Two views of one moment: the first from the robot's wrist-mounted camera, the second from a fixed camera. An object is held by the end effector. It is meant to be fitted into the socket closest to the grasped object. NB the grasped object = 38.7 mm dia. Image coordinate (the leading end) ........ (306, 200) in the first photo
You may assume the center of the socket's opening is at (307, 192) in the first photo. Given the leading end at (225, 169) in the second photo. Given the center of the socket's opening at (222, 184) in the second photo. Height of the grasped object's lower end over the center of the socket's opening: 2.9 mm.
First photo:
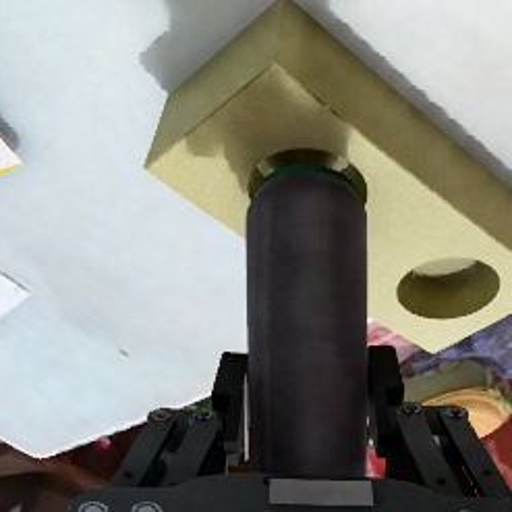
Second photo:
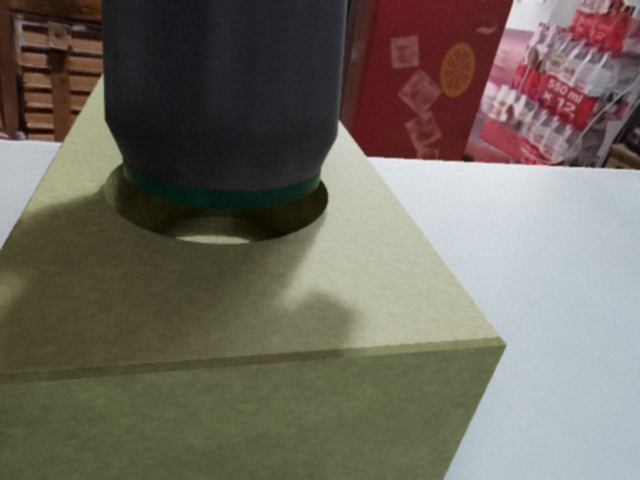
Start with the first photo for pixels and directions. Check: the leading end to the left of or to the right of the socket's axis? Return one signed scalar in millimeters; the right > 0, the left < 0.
0

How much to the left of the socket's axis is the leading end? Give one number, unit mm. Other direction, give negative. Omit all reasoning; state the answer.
0

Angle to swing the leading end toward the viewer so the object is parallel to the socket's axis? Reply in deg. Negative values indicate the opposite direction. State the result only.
-3

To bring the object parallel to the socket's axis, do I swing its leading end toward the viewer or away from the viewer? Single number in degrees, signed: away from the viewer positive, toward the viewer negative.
3

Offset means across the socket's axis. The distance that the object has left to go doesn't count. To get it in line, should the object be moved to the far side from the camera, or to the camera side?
To the camera side, 1 mm.

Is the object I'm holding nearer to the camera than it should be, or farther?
It's farther than it should be.

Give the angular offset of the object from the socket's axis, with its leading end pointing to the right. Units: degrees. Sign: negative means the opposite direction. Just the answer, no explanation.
-3

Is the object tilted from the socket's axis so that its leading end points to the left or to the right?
Left

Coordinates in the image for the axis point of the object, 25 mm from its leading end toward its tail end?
(306, 261)

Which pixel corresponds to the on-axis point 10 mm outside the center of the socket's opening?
(305, 214)

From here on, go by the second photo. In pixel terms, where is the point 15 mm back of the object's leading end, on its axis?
(227, 84)

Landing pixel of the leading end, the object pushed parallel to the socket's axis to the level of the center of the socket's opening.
(225, 183)

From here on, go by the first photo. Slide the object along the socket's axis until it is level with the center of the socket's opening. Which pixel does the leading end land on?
(306, 194)
